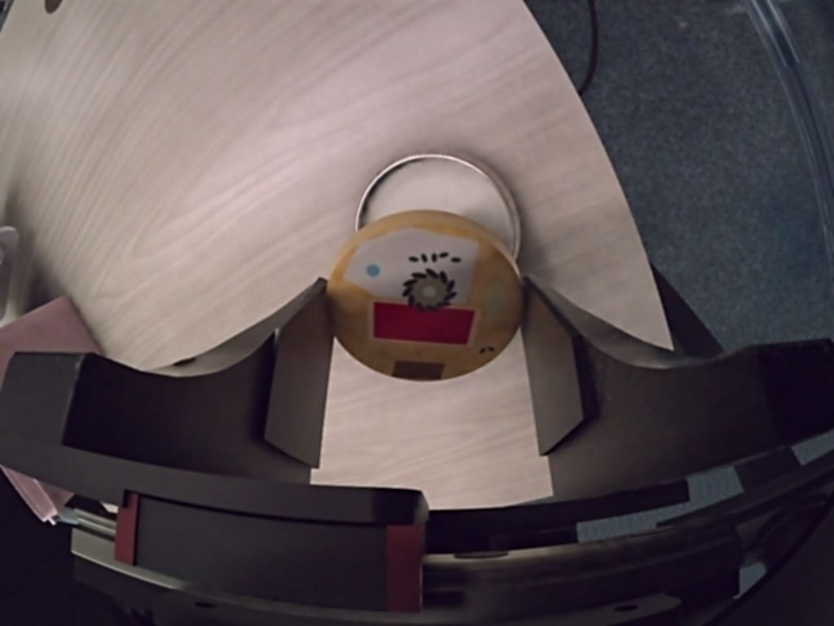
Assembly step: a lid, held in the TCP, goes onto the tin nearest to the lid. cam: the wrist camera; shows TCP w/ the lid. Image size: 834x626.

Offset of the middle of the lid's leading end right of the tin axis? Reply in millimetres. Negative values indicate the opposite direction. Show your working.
Leading end at (424, 298), tin at (431, 236)
Gap along the axis ≈ 22.2 mm
Pushed straight on, it lands at (437, 278)
Its miss has a component of 6.6 px right
Scale that way ≈ 2.43 px/mm
Offset = 6.6 / 2.43 = 2.7 mm
=> +2.7

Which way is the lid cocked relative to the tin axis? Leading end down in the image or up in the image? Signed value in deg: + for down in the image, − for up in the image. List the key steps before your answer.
Leading end at (424, 298)
10 mm back along its center line: (424, 316)
If it were straight, that would be at (417, 309)
The difference has a component of 6.7 px down in the image
At about 2.69 px/mm, that's 6.7 / 2.69 = 2.5 mm
Its rear end leans asin(2.5 / 10) = 14° that way, so its leading end points up in the image
=> -14

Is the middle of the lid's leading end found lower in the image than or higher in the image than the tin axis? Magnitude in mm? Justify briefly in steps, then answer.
Leading end at (424, 298), tin at (431, 236)
Gap along the axis ≈ 22.2 mm
Pushed straight on, it lands at (437, 278)
Its miss has a component of 41.5 px down in the image
Scale that way ≈ 2.38 px/mm
Offset = 41.5 / 2.38 = 17.4 mm
=> lower, 17.4 mm

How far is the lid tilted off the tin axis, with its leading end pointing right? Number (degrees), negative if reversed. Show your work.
Leading end at (424, 298)
10 mm back along its center line: (424, 316)
If it were straight, that would be at (417, 309)
The difference has a component of 6.7 px right
At about 2.87 px/mm, that's 6.7 / 2.87 = 2.3 mm
Its rear end leans asin(2.3 / 10) = 13° that way, so its leading end points left
=> -13
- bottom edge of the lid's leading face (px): (423, 366)
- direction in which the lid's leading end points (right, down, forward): [0.02, -0.62, 0.78]
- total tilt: 20°
